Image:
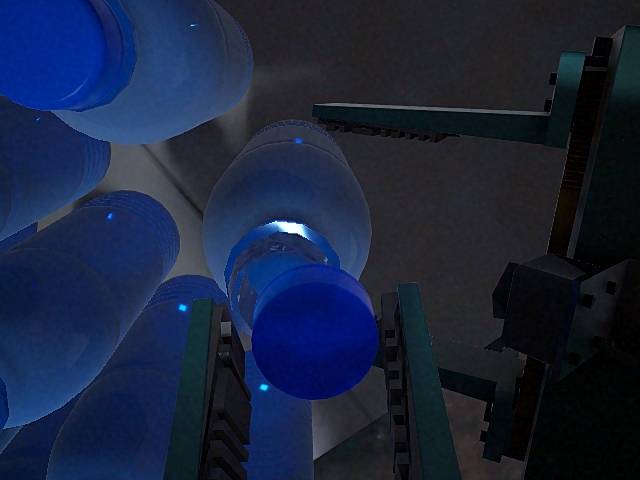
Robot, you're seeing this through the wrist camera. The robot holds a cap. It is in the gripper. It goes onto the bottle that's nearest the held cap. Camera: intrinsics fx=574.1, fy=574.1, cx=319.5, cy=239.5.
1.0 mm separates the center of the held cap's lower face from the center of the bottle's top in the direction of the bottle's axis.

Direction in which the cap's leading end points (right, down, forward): [-0.04, -0.28, 0.96]

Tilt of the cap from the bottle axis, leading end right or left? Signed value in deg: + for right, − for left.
-1
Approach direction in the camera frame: [-0.03, -0.27, 0.96]

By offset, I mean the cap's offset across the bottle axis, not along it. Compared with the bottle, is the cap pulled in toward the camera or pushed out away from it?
Pushed out

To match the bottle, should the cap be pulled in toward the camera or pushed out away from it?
Pulled in

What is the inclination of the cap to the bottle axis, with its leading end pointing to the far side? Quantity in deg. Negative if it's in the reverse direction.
0

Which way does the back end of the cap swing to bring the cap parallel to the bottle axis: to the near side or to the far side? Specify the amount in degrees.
0°
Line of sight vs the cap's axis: 24°
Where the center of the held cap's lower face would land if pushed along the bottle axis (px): [313, 318]
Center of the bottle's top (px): [281, 300]
